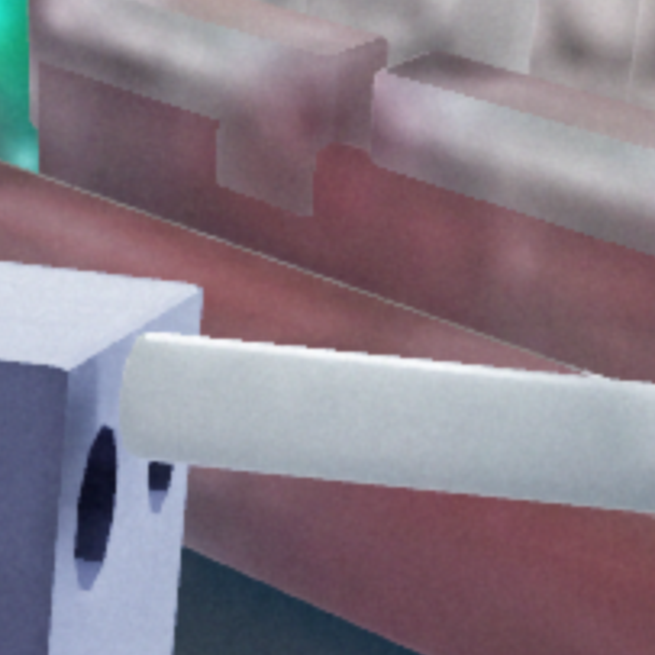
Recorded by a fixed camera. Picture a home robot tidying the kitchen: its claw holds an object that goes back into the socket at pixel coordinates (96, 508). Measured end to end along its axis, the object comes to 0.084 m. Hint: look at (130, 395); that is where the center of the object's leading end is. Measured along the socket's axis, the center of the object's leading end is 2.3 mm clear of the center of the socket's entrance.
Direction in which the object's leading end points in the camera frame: [-0.99, -0.10, 0.02]
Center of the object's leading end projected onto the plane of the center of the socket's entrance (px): (85, 389)
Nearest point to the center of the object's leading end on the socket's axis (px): (138, 513)
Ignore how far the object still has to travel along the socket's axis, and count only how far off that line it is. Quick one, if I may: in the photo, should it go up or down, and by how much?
Down, 6.1 mm
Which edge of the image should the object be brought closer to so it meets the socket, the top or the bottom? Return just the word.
bottom
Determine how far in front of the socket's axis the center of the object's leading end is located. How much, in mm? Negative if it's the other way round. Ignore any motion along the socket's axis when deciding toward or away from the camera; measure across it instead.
6.1
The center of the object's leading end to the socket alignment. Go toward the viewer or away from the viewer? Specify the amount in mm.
Away, 6.1 mm
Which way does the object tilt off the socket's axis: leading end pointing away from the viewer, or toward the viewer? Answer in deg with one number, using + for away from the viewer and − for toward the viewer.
0
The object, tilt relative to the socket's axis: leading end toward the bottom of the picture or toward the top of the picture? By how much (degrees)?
Down, 1°
